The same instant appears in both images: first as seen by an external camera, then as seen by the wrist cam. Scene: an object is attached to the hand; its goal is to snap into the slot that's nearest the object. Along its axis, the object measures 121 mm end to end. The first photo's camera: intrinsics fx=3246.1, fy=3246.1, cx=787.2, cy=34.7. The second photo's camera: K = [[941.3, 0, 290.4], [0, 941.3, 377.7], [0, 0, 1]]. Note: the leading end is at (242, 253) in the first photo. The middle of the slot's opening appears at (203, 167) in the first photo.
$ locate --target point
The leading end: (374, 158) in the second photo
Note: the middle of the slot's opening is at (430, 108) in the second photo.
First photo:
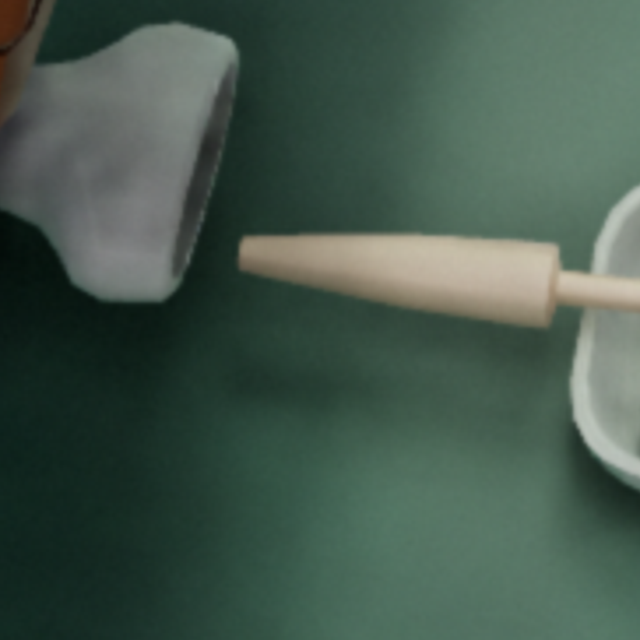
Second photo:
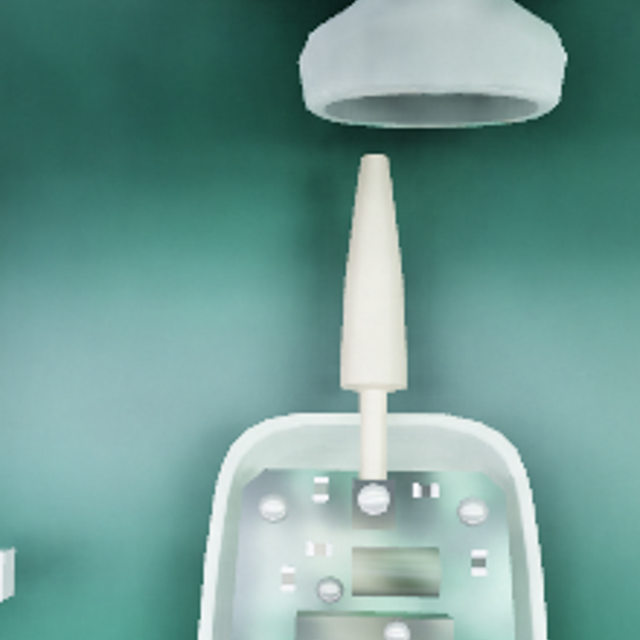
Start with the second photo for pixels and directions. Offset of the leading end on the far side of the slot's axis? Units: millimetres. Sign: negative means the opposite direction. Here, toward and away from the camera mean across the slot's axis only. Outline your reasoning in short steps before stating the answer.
The second photo: leading end at (374, 158), slot at (430, 108)
The first photo: leading end at (242, 253), slot at (203, 167)
Let g be the gap along the axis, d the offset away from the second photo's camera, and s the offset to the right in the second photo
s ≈ -5.8 mm
In the second photo it looks 4.9 mm out along the axis: 0.94 g + 0.33 d + 0.01 s = 4.9
In the first photo it looks 6.1 mm across the axis (down is positive): 0.63 d - 0.78 s = 6.1
Solving: g = 4.4 mm, d = 2.5 mm
So: 2.5
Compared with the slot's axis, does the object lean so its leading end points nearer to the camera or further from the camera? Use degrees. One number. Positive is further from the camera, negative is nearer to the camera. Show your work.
If it were straight, the object would be seen about 73° from end-on
It's seen about 69° from end-on
Its rear end leans 73 - 69 = 4° nearer to the camera, so its leading end points further from the camera
So: 4
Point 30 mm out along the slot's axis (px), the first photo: (578, 229)
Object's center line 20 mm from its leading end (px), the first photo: (495, 280)
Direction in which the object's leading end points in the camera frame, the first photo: [-0.99, -0.10, 0.03]
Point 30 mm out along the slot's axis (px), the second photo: (429, 398)
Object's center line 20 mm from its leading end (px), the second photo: (373, 343)
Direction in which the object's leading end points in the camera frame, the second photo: [0.02, -0.99, 0.15]
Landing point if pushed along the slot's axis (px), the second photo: (374, 118)
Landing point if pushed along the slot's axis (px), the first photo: (186, 244)
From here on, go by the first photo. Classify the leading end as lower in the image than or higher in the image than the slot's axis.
Lower
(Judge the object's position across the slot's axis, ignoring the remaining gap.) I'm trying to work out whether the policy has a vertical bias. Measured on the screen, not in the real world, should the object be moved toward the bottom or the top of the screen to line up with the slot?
Top
